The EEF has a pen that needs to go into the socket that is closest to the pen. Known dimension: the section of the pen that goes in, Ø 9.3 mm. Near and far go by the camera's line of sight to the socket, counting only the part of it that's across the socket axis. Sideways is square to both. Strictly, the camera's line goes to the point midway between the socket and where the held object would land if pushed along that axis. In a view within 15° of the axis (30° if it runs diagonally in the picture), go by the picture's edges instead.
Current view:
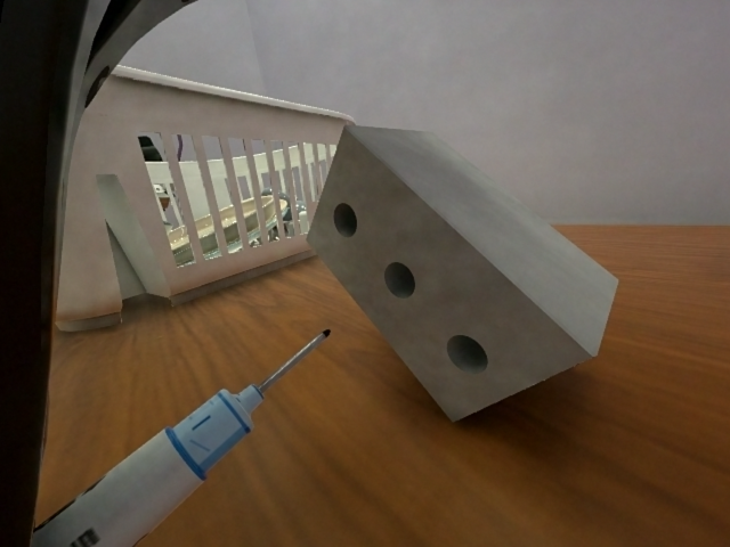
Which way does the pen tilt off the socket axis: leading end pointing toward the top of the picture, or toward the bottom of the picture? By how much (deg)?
11 degrees up
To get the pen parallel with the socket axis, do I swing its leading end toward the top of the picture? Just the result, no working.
No
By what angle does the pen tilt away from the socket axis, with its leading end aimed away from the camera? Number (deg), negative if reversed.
-6
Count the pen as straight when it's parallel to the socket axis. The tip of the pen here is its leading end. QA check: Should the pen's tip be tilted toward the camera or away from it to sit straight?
The tip should be tilted 6° away from the camera.
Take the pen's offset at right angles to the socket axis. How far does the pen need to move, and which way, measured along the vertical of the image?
3.0 mm toward the top
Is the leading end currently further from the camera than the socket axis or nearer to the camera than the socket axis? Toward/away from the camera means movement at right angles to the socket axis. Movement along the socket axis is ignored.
Further
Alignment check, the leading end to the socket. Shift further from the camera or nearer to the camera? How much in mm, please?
2.5 mm nearer
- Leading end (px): (329, 330)
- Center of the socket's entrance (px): (399, 280)
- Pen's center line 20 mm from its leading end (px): (255, 394)
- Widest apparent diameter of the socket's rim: 38 px
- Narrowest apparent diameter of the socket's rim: 28 px
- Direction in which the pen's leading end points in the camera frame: [0.64, -0.49, 0.60]
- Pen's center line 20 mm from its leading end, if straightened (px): (246, 376)
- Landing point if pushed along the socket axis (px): (398, 292)
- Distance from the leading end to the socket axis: 3.9 mm
